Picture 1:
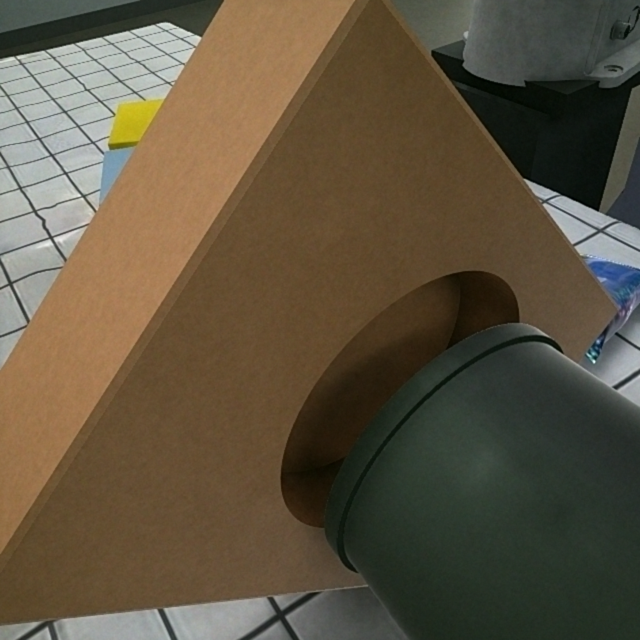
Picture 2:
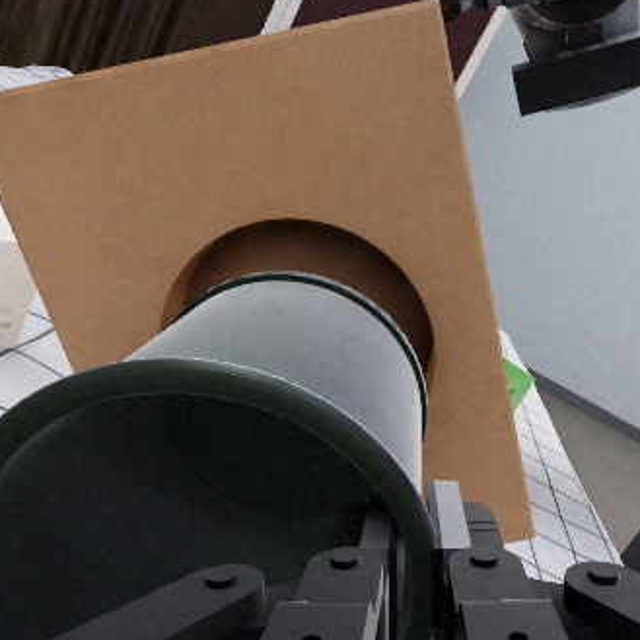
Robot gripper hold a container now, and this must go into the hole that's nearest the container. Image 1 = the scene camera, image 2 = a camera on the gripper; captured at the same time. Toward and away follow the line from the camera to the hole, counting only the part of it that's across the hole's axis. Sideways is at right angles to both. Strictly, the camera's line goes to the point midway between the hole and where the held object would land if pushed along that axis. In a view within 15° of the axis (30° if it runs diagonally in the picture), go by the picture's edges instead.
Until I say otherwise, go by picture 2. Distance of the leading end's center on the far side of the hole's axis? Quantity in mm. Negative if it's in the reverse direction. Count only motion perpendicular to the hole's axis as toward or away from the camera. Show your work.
Picture 2: leading end at x=292, y=405, hole at x=299, y=357
Picture 1: leading end at x=445, y=448, hole at x=411, y=409
Let g be the gap along the axis, d the offset away from picture 2's camera, and s the offset to the right in picture 2
s ≈ 3.5 mm
In picture 2 it looks 14.2 mm out along the axis: 0.34 g + 0.94 d - 0.02 s = 14.2
In picture 1 it looks 14.1 mm out along the axis: 0.89 g + 0.42 d + 0.2 s = 14.1
Solving: g = 9.5 mm, d = 11.7 mm
=> 11.7
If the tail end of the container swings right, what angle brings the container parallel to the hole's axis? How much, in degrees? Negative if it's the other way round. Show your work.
Leading end at x=292, y=405
50 mm back along its center line: x=256, y=481
If it were straight, that would be at x=261, y=482
The difference has a component of 4.8 px left
At about 4.22 px/mm, that's 4.8 / 4.22 = 1.1 mm
Its tail end leans asin(1.1 / 50) = 1° that way, so its leading end points right
=> 1
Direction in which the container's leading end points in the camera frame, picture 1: [-0.56, -0.52, 0.64]
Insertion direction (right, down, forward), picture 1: [-0.58, -0.51, 0.64]
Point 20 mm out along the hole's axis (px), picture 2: x=290, y=379
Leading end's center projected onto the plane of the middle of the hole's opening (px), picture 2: x=296, y=393
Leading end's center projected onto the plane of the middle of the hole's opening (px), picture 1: x=421, y=427
